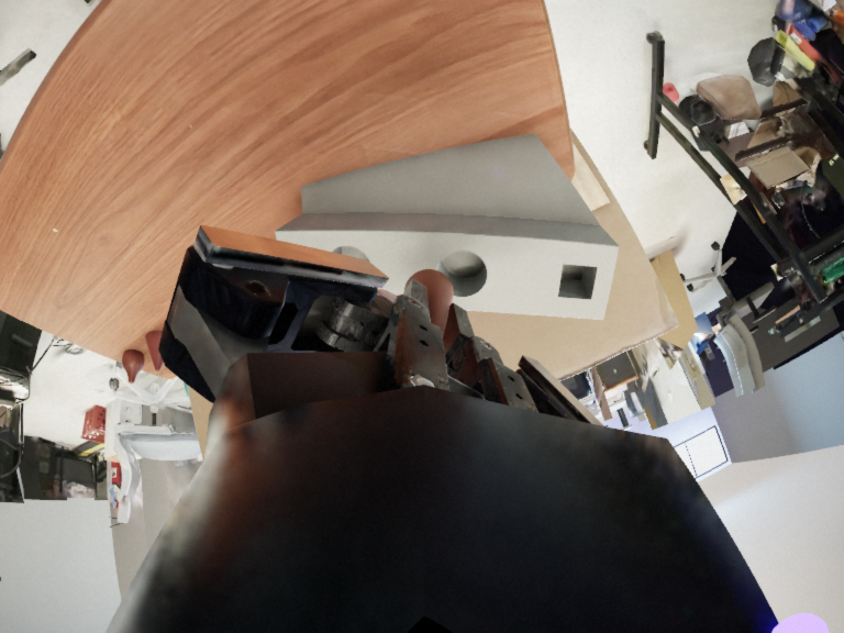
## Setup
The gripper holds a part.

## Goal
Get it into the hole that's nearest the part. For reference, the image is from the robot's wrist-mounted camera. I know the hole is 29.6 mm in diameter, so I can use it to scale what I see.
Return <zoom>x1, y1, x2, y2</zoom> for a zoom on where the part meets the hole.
<zoom>330, 210, 520, 400</zoom>
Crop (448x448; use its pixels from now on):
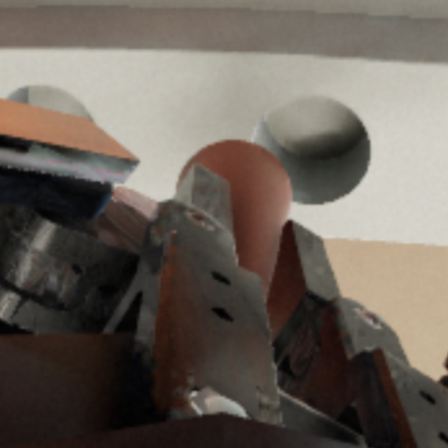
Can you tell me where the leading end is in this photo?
[233, 196]
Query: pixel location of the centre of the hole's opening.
[310, 151]
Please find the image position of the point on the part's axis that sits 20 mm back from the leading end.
[235, 223]
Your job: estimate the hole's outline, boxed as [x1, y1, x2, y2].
[250, 94, 371, 204]
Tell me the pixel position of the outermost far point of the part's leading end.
[222, 251]
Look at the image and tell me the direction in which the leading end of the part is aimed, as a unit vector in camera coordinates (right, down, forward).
[0.00, -0.32, 0.95]
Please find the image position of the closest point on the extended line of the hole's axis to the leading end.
[299, 214]
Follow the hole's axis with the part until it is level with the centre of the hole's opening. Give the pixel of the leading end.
[253, 135]
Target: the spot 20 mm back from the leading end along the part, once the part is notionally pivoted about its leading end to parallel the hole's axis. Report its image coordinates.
[218, 242]
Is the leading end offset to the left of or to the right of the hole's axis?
left
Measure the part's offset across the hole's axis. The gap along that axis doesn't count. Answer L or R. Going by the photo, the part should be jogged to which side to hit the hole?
R
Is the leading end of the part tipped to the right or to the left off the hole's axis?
left
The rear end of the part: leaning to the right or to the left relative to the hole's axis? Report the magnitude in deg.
right, 7°
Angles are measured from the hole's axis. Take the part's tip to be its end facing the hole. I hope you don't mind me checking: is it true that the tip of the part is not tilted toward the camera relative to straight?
Yes
